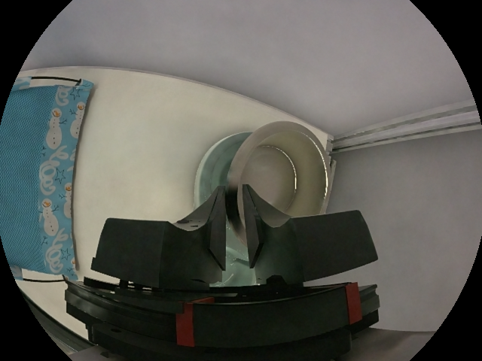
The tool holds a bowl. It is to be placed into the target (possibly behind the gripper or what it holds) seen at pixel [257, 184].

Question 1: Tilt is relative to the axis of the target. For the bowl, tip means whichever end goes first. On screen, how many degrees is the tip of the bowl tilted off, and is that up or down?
5°, up
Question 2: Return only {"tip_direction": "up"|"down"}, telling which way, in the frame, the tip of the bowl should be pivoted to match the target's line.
{"tip_direction": "down"}
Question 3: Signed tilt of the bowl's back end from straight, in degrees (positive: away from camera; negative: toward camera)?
+14°
